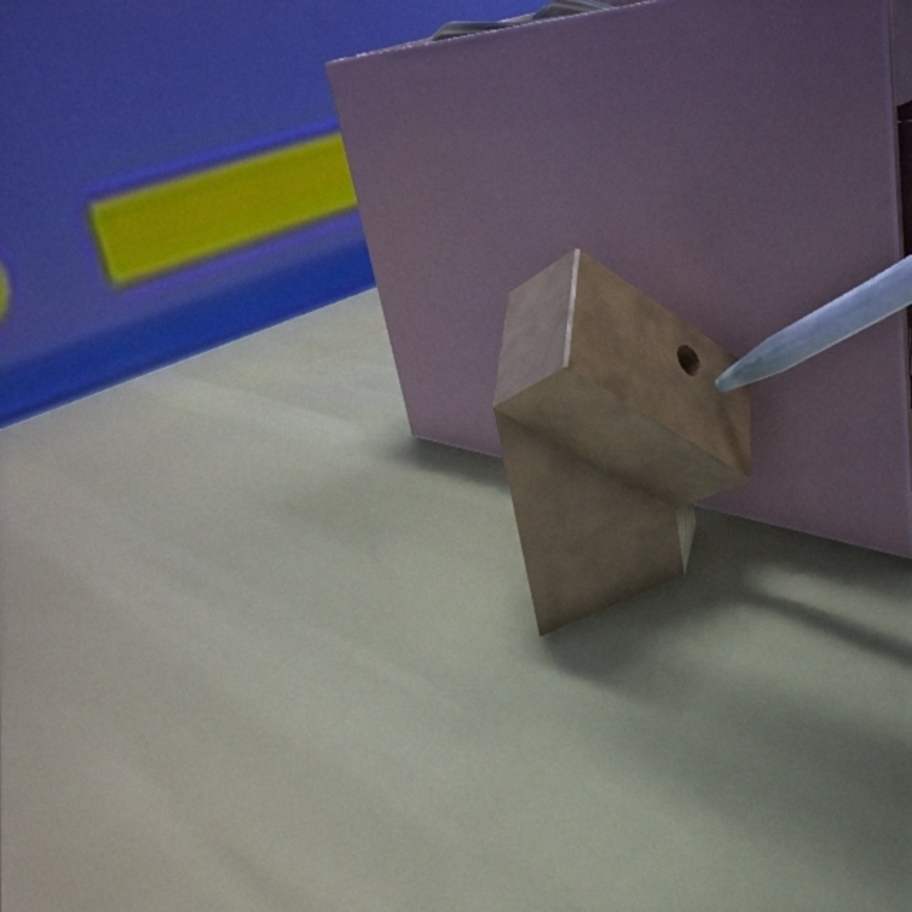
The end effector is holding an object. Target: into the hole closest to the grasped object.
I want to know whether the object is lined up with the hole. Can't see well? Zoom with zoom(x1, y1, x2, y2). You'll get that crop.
zoom(610, 230, 890, 510)
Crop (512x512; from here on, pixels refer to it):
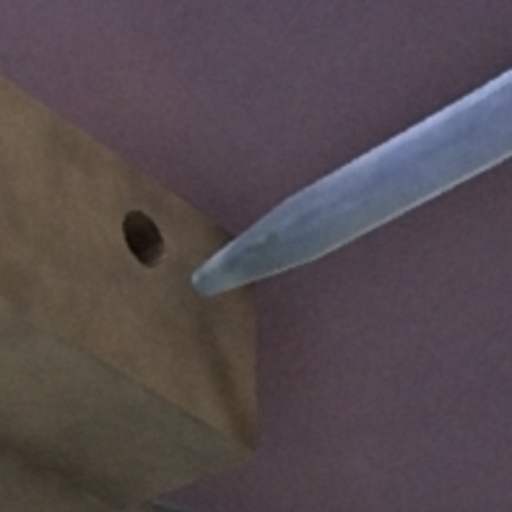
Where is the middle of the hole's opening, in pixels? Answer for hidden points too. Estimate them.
(144, 239)
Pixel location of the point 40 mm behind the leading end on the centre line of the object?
(489, 119)
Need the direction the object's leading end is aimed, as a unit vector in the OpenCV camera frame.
[-0.43, 0.31, 0.85]
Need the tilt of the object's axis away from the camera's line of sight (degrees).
46 degrees
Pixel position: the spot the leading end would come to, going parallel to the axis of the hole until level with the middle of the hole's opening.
(182, 292)
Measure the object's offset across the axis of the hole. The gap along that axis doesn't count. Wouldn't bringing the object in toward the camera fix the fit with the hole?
Yes
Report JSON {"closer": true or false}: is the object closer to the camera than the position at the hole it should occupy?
{"closer": false}
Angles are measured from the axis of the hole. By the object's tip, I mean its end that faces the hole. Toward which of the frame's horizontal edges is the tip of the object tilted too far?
Toward the bottom edge
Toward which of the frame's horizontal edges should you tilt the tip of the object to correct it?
Toward the top edge
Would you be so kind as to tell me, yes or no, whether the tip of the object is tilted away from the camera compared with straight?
Yes
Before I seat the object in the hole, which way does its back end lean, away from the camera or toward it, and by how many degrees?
Toward the camera, by 12 degrees.
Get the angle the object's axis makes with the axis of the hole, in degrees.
13 degrees
